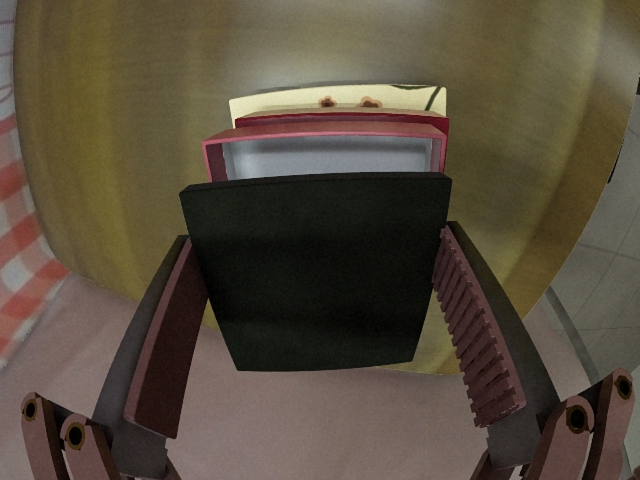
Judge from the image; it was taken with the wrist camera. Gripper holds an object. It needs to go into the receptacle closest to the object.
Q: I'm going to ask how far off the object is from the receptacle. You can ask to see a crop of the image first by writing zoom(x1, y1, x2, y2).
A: zoom(100, 40, 480, 420)
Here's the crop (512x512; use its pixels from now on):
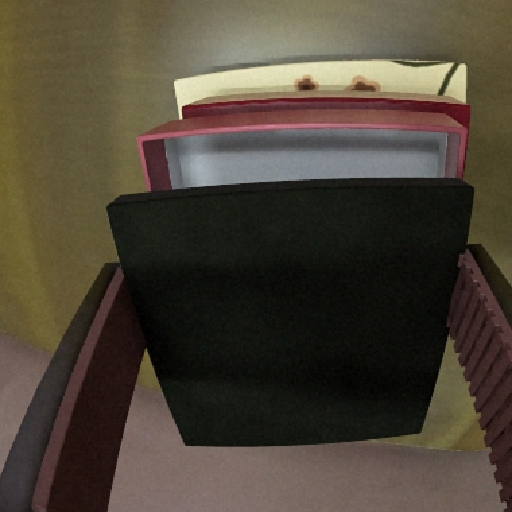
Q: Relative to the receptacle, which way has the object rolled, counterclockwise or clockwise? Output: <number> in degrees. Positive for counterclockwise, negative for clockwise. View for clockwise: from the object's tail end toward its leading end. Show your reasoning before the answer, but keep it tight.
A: Across its leading end, its midline runs from [155, 337] to [438, 322]
Matched to the receptacle, that would run from [156, 338] to [438, 321]
So it's rolled about 0°
Answer: 0
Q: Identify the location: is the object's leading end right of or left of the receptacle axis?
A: Right
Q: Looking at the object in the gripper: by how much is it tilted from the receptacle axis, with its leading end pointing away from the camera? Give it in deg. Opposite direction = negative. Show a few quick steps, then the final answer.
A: If it were straight, the object would be seen about 43° from end-on
It's seen about 38° from end-on
Its tail end leans 43 - 38 = 5° closer to the camera, so its leading end points farther from the camera
Answer: 5
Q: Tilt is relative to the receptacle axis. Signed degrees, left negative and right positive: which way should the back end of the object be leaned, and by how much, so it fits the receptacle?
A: -9°
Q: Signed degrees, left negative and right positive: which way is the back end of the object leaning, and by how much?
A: +9°
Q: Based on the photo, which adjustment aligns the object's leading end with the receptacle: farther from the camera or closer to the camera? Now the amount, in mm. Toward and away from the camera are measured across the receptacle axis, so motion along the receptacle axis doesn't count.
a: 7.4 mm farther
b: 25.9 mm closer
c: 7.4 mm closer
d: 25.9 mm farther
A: c
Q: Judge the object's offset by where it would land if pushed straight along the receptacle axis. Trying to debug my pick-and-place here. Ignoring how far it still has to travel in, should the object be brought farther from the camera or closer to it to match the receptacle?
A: Closer
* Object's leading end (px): [297, 332]
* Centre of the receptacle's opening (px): [300, 278]
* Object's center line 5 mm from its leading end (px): [298, 345]
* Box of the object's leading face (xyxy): [118, 177, 460, 428]
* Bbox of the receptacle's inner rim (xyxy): [140, 132, 462, 380]
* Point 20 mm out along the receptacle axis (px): [289, 325]
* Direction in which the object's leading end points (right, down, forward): [-0.03, -0.48, 0.88]
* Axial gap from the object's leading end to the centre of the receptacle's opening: 13.9 mm
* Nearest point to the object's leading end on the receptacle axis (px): [292, 309]
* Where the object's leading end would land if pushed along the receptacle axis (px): [303, 300]
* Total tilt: 10°
